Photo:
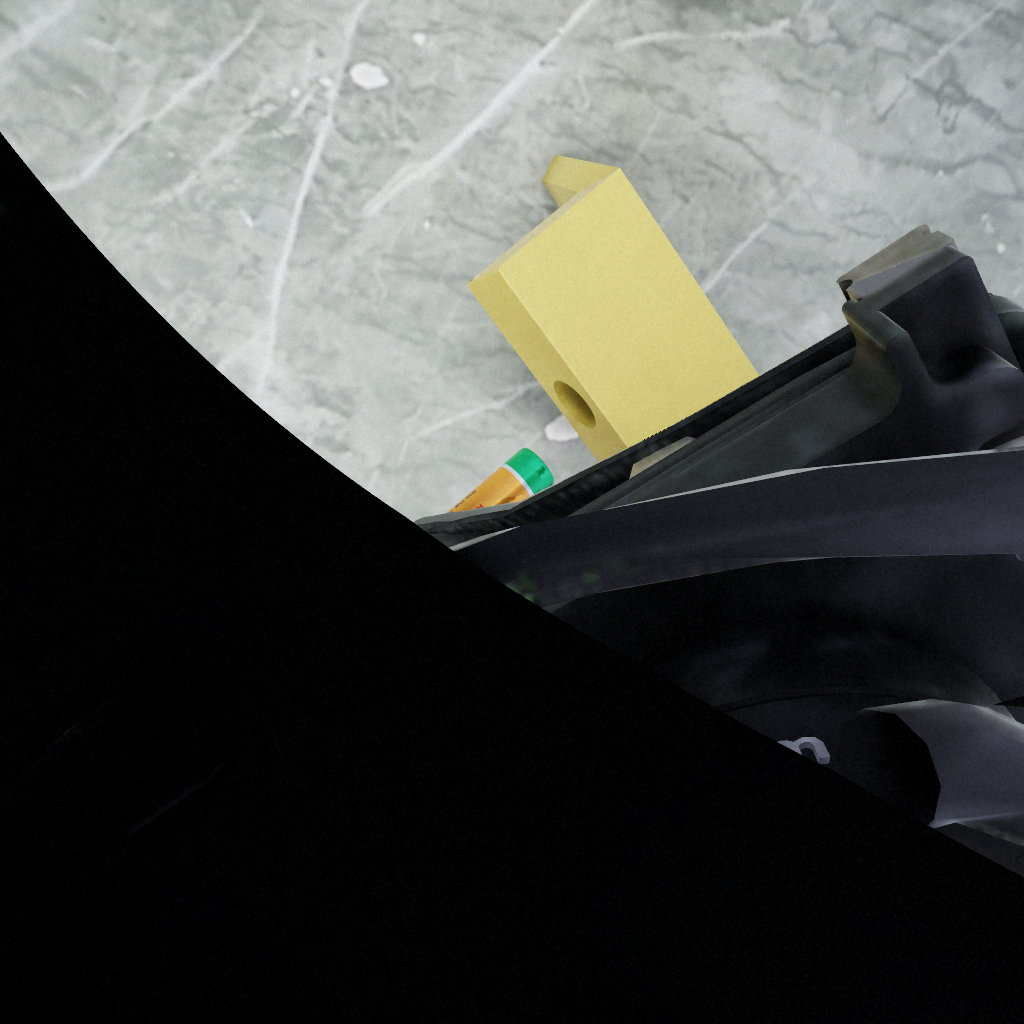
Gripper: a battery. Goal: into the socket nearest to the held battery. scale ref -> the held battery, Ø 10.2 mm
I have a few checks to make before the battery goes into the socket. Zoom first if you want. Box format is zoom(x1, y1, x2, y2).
zoom(450, 270, 720, 540)
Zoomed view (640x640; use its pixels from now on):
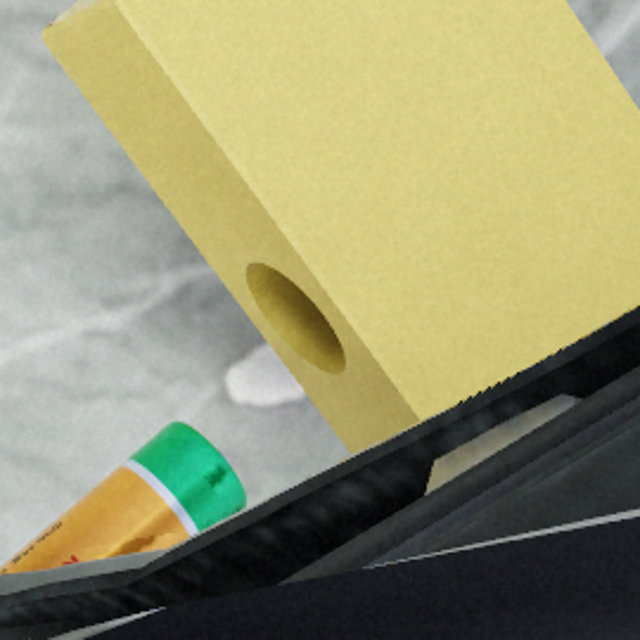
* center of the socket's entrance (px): (295, 318)
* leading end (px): (220, 454)
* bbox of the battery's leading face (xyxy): [181, 410, 259, 498]
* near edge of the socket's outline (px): (312, 301)
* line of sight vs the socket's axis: 71°
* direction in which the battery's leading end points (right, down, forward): [0.74, -0.64, 0.20]
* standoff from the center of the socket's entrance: 16 mm
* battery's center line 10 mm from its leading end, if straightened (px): (137, 527)
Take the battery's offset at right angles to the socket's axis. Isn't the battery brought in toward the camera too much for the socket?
Yes
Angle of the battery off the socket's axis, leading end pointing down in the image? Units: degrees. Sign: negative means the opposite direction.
1
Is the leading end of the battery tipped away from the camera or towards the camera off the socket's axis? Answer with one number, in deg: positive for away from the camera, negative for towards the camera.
-1
